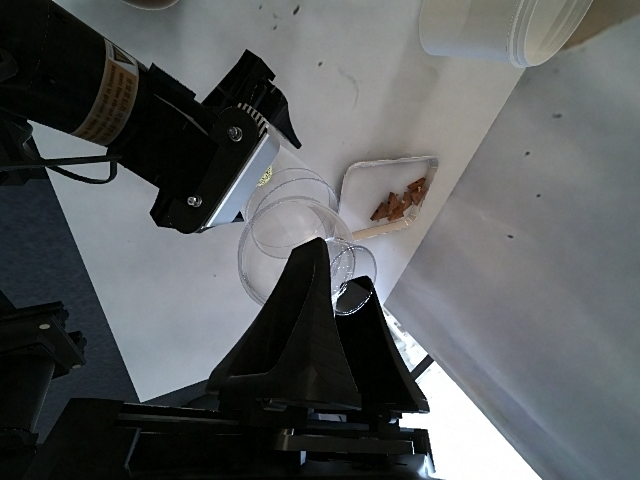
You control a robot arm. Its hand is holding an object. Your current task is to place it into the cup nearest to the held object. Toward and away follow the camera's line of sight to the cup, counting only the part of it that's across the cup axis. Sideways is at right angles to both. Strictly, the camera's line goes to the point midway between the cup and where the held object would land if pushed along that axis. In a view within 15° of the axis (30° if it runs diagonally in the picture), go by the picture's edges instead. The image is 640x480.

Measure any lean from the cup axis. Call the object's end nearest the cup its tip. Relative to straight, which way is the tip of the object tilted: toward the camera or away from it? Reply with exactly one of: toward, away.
away
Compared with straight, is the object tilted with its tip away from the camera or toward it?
It's tilted with its tip away from the camera.
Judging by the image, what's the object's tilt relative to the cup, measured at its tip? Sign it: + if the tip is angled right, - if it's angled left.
-18°
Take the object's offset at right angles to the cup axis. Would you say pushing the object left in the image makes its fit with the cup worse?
Yes
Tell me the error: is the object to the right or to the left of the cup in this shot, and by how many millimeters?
To the left, 20.9 millimeters
